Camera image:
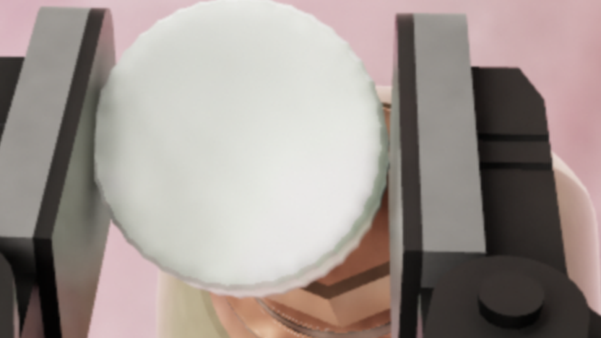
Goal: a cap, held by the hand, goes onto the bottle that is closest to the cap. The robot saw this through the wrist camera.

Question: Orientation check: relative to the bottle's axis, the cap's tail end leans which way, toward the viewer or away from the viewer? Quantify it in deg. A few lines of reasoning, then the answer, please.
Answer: If it were straight, the cap would be seen about 21° from end-on
It's seen about 7° from end-on
Its tail end leans 21 - 7 = 14° toward the viewer, so its leading end points away from the viewer
Final answer: toward, 14°
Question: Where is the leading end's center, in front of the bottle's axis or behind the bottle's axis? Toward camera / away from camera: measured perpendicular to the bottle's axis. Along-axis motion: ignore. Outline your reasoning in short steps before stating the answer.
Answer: Leading end at (248, 158), bottle at (329, 192)
Gap along the axis ≈ 10.9 mm
Pushed straight on, it lands at (264, 191)
Its miss has a component of 25.8 px away from the viewer
Scale that way ≈ 8.75 px/mm
Offset = 25.8 / 8.75 = 2.9 mm
Final answer: behind
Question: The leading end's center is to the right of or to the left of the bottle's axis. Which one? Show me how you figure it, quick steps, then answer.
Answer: Leading end at (248, 158), bottle at (329, 192)
Gap along the axis ≈ 10.9 mm
Pushed straight on, it lands at (264, 191)
Its miss has a component of 59.3 px to the left
Scale that way ≈ 9.3 px/mm
Offset = 59.3 / 9.3 = 6.4 mm
Final answer: left
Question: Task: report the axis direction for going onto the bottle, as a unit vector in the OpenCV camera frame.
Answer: [0.23, 0.33, 0.92]
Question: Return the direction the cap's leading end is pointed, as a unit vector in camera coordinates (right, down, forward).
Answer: [0.15, 0.11, 0.98]
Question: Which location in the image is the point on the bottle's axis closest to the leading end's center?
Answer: (316, 159)
